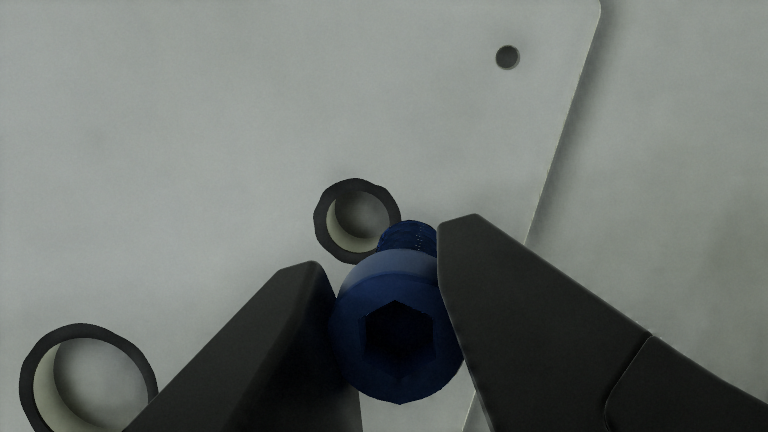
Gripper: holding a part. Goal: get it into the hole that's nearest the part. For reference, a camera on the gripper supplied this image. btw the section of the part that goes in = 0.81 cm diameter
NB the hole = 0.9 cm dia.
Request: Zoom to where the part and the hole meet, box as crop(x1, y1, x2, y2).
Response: crop(290, 110, 580, 400)
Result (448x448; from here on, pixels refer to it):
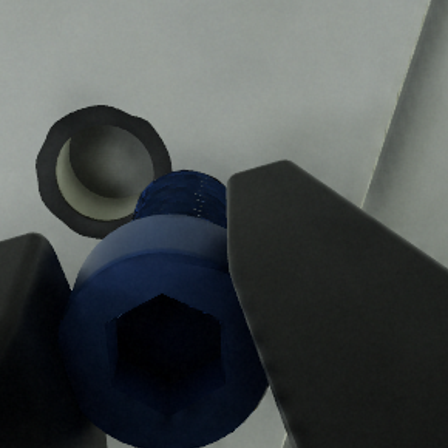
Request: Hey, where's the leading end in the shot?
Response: (186, 219)
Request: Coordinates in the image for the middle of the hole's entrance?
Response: (104, 173)
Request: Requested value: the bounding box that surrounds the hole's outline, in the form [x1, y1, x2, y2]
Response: [55, 124, 153, 222]
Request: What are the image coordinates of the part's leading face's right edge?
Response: (239, 220)
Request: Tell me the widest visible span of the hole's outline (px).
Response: 100
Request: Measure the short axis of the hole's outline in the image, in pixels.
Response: 95
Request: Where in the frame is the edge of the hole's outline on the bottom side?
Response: (104, 222)
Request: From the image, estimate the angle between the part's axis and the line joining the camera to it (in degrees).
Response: 16
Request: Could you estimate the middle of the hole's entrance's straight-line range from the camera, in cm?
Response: 13.1 cm
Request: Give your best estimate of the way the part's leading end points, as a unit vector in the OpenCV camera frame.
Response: [0.07, -0.24, 0.97]
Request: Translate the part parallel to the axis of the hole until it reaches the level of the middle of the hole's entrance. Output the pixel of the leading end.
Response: (198, 164)
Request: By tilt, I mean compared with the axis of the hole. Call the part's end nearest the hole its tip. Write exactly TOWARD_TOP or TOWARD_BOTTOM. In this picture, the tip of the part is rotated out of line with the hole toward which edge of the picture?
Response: TOWARD_TOP
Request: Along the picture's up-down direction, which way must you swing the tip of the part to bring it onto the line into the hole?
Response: Downward
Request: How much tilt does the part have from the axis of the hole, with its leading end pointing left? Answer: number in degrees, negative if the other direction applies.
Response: 1
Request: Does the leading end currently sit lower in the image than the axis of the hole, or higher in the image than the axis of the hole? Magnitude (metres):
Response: 0.001 m higher
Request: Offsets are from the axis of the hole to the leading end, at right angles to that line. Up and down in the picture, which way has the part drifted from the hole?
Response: Up
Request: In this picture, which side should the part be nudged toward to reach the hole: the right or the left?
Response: It should be nudged toward the left.
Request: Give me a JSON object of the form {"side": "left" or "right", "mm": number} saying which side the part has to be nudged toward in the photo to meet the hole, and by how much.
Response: {"side": "left", "mm": 9}
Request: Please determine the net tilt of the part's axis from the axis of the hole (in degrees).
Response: 2
